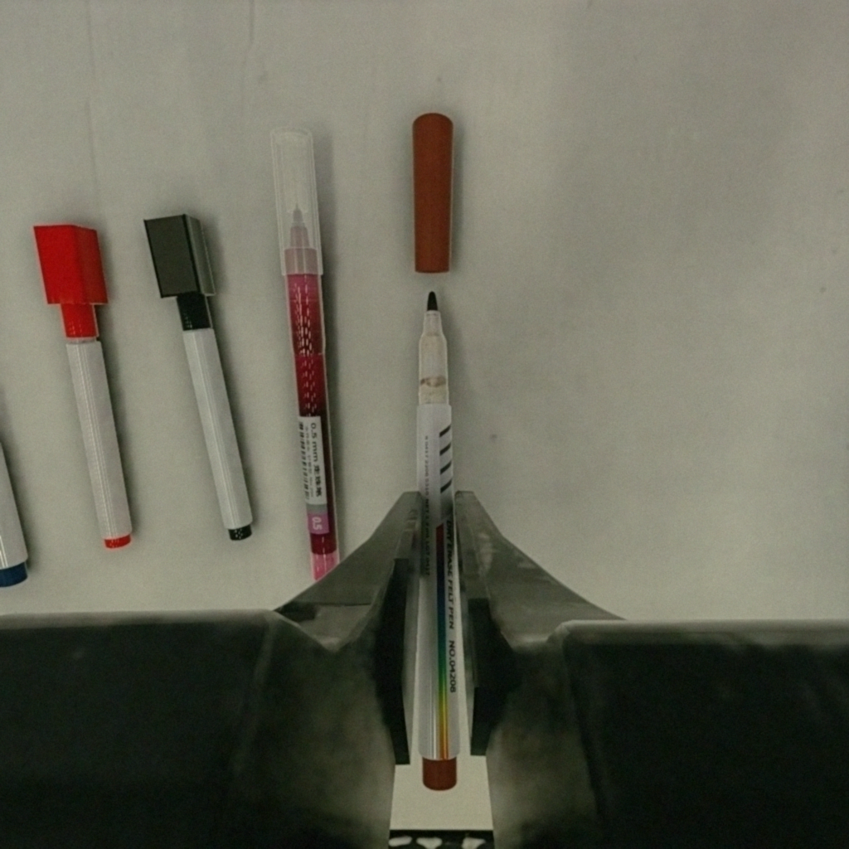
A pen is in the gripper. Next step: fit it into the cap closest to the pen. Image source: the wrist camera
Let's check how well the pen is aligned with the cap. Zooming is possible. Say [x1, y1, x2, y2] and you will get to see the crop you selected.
[360, 240, 490, 370]
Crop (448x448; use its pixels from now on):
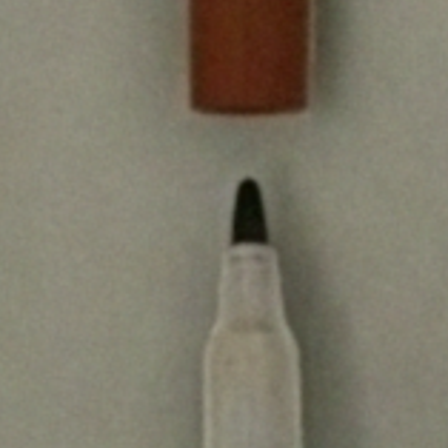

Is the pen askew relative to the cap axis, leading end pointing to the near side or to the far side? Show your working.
If it were straight, the pen would be seen about 89° from end-on
It's seen about 65° from end-on
Its back end leans 89 - 65 = 24° to the near side, so its leading end points to the far side
Final answer: Far side

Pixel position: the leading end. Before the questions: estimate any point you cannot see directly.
(248, 178)

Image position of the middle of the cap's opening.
(249, 112)

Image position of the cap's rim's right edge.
(301, 112)

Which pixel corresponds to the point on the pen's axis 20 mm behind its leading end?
(251, 391)

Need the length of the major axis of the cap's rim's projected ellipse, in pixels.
103 px

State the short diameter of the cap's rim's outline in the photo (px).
6 px

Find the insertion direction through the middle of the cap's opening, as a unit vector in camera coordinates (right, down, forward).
[0.00, -0.97, -0.23]

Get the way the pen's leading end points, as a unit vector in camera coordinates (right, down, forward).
[-0.01, -0.98, 0.19]

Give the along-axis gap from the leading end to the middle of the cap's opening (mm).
5.7 mm

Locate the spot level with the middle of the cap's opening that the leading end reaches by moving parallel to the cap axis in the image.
(248, 112)

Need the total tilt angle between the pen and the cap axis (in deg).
24 degrees
